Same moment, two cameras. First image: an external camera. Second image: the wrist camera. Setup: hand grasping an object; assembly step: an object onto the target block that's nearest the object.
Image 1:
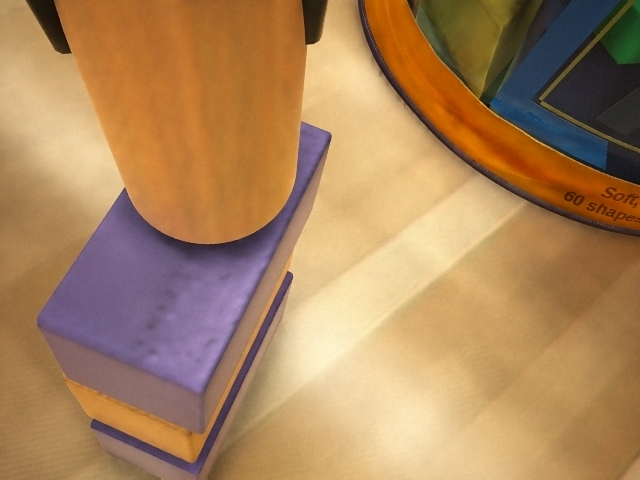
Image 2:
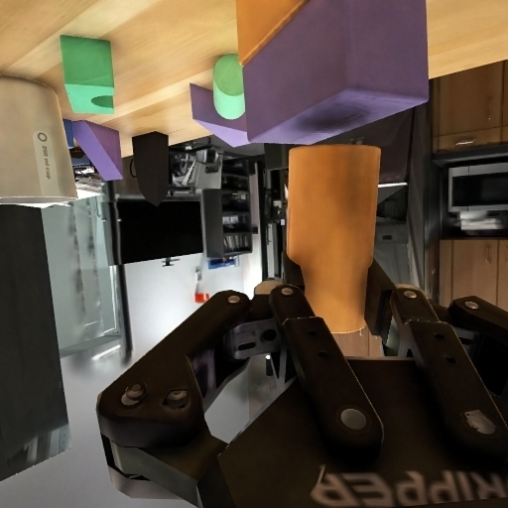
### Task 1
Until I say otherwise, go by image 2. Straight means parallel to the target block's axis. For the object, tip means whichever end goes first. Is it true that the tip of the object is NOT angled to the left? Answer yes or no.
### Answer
yes
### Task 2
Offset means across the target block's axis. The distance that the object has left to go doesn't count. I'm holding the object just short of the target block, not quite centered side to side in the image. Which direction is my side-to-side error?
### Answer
Rightward.
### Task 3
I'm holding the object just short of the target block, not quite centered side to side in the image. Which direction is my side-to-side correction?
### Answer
Leftward.
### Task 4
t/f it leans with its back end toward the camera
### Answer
false
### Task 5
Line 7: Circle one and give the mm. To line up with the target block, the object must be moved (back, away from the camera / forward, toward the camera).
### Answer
Back, away from the camera, 4.8 mm
